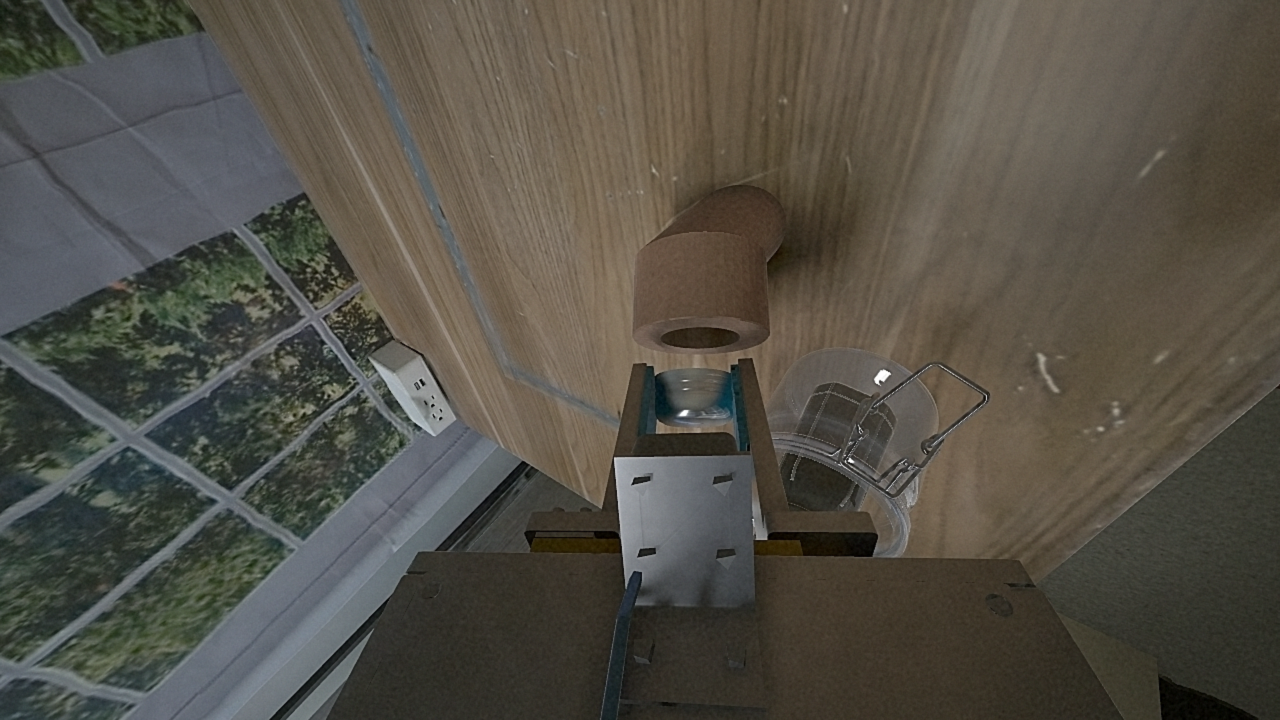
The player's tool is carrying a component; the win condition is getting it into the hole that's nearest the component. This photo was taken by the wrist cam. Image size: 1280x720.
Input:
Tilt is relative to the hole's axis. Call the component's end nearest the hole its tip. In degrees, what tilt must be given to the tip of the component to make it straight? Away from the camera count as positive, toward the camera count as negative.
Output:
-2°
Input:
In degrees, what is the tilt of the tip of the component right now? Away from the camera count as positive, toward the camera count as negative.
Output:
+2°
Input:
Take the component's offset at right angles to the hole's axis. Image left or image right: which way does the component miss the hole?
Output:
Image left
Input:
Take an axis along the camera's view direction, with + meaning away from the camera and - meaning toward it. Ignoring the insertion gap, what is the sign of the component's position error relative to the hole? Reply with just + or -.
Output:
-
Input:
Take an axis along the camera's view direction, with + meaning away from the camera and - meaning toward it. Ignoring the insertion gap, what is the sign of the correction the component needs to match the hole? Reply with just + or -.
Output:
+
